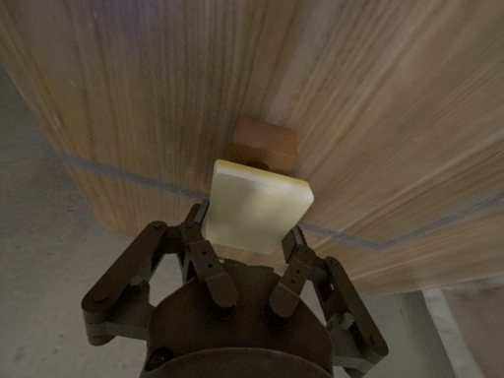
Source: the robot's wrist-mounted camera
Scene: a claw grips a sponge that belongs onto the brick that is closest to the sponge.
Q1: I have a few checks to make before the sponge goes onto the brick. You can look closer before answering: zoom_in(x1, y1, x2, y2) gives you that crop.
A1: zoom_in(180, 80, 370, 270)
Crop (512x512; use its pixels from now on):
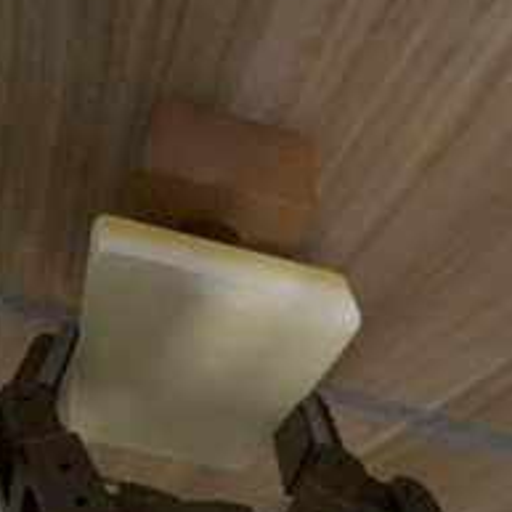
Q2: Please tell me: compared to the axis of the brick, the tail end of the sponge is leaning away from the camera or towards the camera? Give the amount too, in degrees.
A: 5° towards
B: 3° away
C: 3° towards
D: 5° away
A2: C
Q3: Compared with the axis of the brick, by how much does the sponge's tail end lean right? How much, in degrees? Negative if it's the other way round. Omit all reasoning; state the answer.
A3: 0
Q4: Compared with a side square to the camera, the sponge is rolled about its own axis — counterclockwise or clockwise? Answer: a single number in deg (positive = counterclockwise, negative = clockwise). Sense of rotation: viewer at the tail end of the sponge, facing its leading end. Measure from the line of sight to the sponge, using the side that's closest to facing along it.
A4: -9
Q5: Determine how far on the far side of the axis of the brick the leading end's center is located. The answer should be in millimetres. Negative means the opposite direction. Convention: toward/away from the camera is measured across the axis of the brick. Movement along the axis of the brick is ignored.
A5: +9
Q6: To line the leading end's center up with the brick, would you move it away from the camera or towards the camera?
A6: towards
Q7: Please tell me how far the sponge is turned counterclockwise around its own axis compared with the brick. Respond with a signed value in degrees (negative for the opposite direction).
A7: -1
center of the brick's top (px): (191, 298)
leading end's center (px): (184, 347)
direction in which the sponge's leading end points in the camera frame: [0.10, -0.73, 0.68]
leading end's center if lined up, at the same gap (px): (186, 333)
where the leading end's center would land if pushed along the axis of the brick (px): (189, 313)
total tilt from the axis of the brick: 3°
